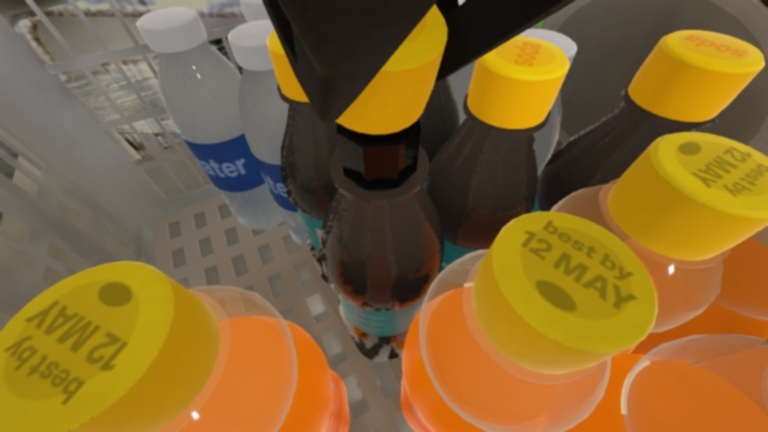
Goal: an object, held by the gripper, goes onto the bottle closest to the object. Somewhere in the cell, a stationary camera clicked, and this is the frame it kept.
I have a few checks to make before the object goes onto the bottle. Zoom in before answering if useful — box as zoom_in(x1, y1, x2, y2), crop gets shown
zoom_in(290, 20, 440, 170)
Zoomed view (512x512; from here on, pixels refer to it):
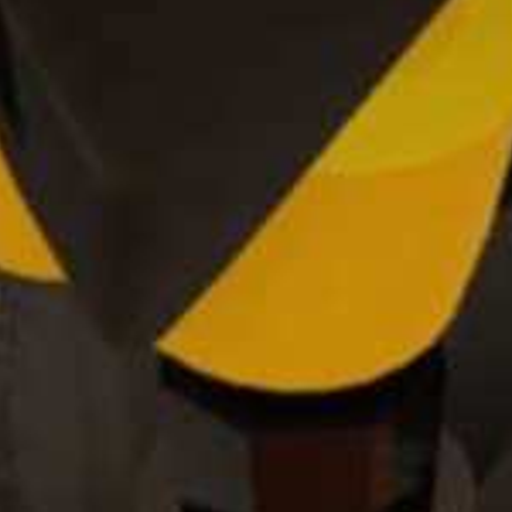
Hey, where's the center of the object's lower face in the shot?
[282, 241]
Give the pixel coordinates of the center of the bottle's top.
[299, 340]
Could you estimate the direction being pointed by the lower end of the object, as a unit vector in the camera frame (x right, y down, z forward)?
[-0.12, 0.40, 0.91]
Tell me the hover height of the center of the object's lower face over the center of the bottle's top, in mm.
6 mm
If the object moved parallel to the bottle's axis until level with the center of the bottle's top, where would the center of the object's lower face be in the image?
[286, 316]
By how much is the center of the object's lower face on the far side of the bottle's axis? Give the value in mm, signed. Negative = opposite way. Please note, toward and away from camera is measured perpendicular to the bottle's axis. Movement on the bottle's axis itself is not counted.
3
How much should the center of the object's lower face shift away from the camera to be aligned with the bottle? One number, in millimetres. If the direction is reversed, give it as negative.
-3
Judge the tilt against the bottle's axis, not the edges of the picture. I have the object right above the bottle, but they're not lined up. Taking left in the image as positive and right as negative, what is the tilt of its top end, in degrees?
-7°
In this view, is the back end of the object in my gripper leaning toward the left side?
No
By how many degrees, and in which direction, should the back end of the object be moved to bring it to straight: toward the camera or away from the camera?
13°, away from the camera
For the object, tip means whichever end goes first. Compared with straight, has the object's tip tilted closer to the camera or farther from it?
Farther from the camera.
